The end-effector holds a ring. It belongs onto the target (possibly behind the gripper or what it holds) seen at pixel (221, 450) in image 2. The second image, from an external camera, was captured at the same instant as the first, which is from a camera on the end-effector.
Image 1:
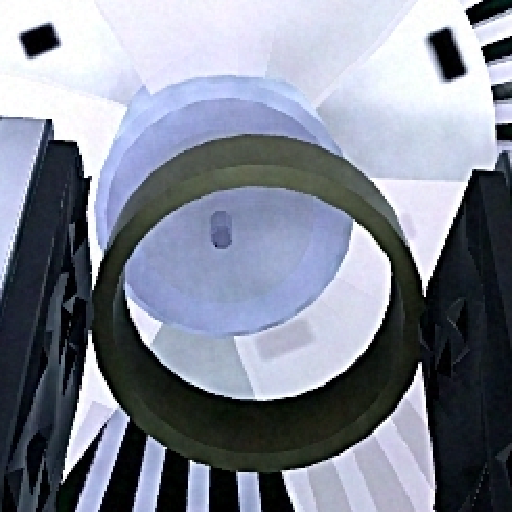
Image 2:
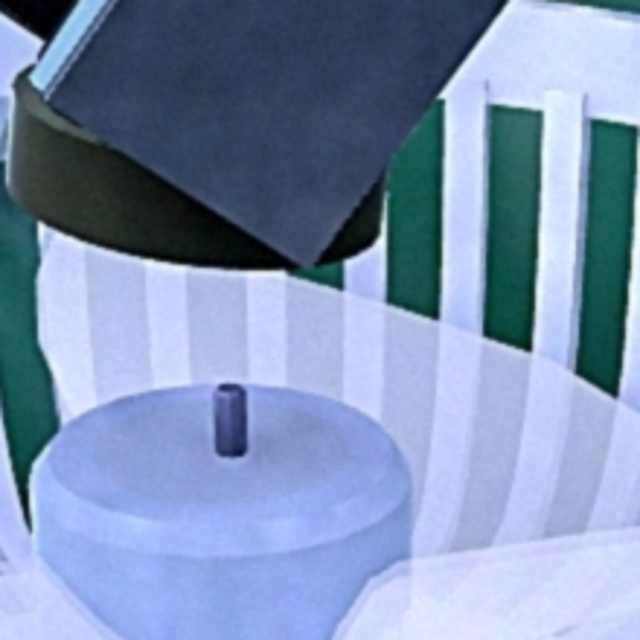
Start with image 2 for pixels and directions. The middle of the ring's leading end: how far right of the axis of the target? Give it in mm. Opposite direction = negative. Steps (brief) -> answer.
Leading end at [196, 202], target at [221, 450]
Gap along the axis ≈ 19.9 mm
Pushed straight on, it lands at [205, 440]
Its miss has a component of 15.7 px left
Scale that way ≈ 12.59 px/mm
Offset = 15.7 / 12.59 = 1.2 mm
Final answer: -1.2
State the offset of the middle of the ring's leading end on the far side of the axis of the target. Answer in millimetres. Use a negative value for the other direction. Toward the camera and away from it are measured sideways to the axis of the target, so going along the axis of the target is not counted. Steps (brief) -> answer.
Image 2: leading end at [196, 202], target at [221, 450]
Image 1: leading end at [257, 280], target at [226, 216]
Let g be the gap along the axis, d the offset away from image 2's camera, and s the offset to the right in image 2
s ≈ -1.2 mm
In image 2 it looks 19.0 mm out along the axis: 0.91 g + 0.41 d = 19.0
In image 1 it looks 2.3 mm across the axis (right is positive): 0.88 d - 0.48 s = 2.3
Solving: g = 20.0 mm, d = 2.0 mm
Final answer: 2.0
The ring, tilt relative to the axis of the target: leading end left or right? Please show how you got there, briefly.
Leading end at [196, 202]
10 mm back along its center line: [209, 74]
If it were straight, that would be at [191, 73]
The difference has a component of 17.5 px right
At about 13.52 px/mm, that's 17.5 / 13.52 = 1.3 mm
Its tail end leans asin(1.3 / 10) = 7° that way, so its leading end points left
Final answer: Left
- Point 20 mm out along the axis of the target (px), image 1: [232, 284]
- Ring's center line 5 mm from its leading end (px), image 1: [257, 309]
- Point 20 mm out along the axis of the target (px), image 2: [213, 209]
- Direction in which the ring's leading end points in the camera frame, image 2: [-0.17, 0.87, 0.47]
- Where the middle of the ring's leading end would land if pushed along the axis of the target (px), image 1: [246, 213]
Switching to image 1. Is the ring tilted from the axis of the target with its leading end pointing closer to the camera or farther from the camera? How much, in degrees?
6° closer
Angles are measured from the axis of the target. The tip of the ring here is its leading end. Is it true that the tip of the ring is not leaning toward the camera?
No
